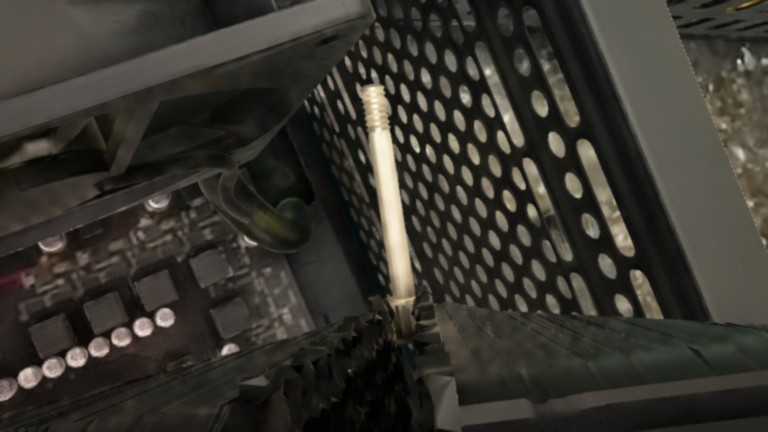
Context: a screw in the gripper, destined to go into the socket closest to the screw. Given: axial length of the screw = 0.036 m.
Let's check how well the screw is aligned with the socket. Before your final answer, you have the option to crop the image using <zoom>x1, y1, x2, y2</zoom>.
<zoom>190, 0, 580, 390</zoom>
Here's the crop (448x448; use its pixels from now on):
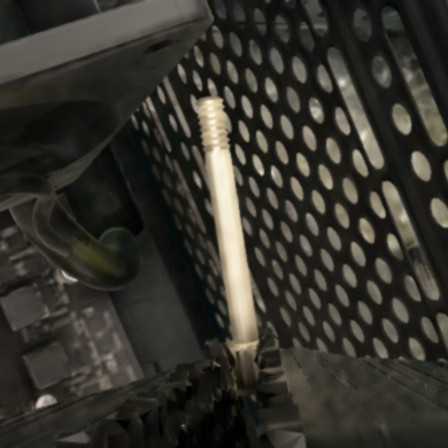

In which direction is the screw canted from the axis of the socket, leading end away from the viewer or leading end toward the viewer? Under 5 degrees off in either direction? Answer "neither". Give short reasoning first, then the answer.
If it were straight, the screw would be seen about 83° from end-on
It's seen about 82° from end-on
Its tail end leans 83 - 82 = 1° toward the viewer, so its leading end points away from the viewer
=> neither

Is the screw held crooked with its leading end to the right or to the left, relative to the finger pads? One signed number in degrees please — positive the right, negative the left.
-1

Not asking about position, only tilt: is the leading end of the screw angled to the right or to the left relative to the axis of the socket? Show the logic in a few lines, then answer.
Leading end at (208, 97)
30 mm back along its center line: (246, 341)
If it were straight, that would be at (305, 324)
The difference has a component of 60.8 px to the left
At about 8.16 px/mm, that's 60.8 / 8.16 = 7.5 mm
Its tail end leans asin(7.5 / 30) = 14° that way, so its leading end points to the right
=> Right

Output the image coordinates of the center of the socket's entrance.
(158, 46)

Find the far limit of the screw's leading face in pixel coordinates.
(209, 99)

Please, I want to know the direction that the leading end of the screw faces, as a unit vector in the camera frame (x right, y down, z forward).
[-0.15, -0.99, -0.03]

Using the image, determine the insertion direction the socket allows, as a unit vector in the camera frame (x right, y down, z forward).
[-0.39, -0.92, -0.04]

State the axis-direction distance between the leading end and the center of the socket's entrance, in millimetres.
8.4

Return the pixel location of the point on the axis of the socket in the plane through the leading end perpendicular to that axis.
(185, 109)

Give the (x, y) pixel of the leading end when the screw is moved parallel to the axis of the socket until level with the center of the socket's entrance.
(181, 33)
